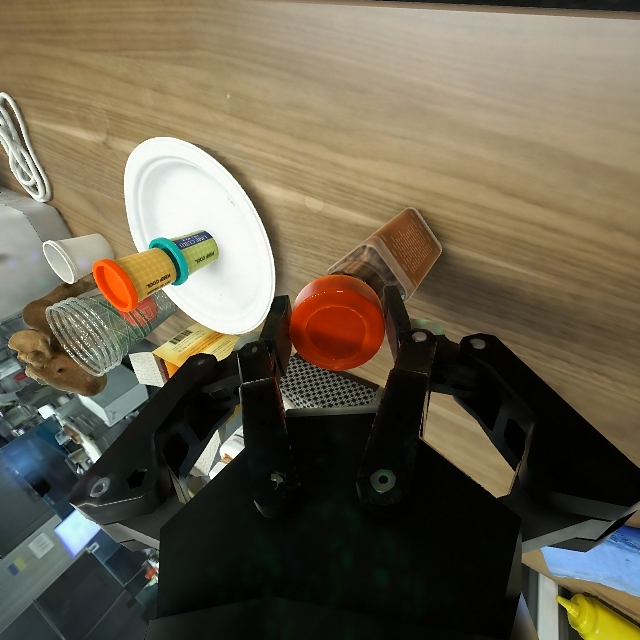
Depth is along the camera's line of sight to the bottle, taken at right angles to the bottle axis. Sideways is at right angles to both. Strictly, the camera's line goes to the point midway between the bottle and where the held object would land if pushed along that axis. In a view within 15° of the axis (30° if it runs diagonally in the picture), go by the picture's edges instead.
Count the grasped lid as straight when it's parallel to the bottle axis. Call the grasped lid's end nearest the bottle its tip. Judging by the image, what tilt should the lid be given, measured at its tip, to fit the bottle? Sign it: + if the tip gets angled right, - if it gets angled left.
19°
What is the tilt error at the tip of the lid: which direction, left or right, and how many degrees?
Left, 19°
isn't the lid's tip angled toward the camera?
no
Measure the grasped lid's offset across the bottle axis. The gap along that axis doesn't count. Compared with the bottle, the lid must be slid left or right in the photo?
Left
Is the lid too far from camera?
No
